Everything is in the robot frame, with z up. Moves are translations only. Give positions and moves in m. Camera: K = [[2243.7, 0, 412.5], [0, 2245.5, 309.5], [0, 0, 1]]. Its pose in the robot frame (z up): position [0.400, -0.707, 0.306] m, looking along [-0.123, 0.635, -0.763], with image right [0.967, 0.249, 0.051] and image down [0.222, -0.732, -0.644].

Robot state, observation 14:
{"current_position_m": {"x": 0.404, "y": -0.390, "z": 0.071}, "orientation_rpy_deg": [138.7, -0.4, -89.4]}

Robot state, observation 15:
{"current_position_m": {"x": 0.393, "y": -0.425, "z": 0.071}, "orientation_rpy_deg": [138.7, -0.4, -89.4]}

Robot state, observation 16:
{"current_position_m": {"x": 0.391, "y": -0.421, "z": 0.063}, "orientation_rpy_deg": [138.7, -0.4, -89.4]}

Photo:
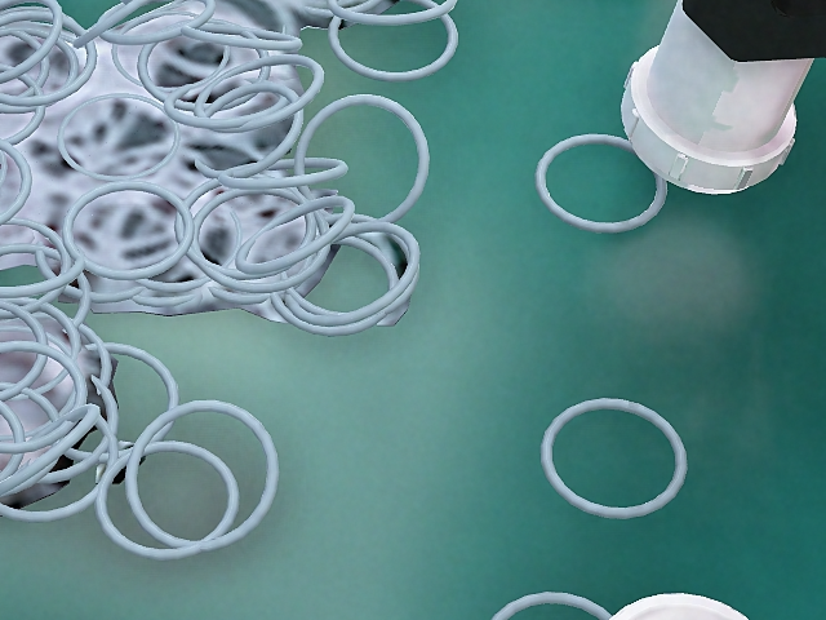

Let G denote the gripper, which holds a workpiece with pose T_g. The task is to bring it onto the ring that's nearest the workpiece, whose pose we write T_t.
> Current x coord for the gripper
0.391 m

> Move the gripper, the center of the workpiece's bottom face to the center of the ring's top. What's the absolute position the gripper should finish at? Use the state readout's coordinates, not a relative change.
{"x": 0.376, "y": -0.421, "z": 0.048}
